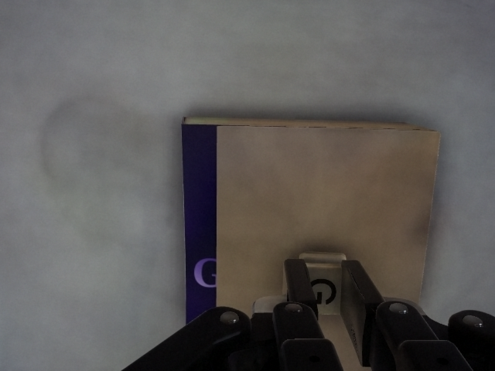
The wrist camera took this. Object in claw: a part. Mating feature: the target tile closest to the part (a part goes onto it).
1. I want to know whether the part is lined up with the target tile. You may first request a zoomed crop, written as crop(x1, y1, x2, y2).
crop(270, 240, 380, 350)
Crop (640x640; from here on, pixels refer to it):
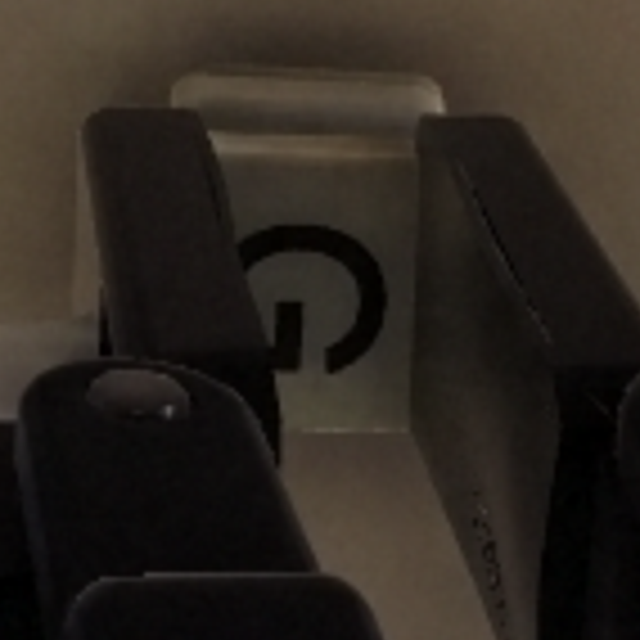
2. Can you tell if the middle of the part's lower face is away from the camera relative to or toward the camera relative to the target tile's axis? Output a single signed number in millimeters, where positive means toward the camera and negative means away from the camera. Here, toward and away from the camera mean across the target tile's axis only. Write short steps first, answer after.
Leading end at (279,268), target tile at (302,231)
Gap along the axis ≈ 7.9 mm
Pushed straight on, it lands at (268,216)
Its miss has a component of 21.1 px toward the camera
Scale that way ≈ 12.91 px/mm
Offset = 21.1 / 12.91 = 1.6 mm
=> +1.6
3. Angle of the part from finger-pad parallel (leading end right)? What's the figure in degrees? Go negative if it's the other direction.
0
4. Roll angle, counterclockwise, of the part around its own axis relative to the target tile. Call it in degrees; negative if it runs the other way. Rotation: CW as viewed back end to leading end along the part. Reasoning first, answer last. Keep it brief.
Across its leading end, its midline runs from (137,264) to (420,273)
Matched to the target tile, that would run from (137,264) to (420,273)
So it's rolled about 0°
=> 0
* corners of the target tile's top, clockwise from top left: (173,98), (452,112), (429,362), (158,347)
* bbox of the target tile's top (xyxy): [158, 98, 452, 362]
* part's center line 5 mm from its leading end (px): (290,297)
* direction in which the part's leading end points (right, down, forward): [0.00, -0.15, 0.99]
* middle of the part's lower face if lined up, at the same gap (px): (314,284)
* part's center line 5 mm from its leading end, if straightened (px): (286,304)
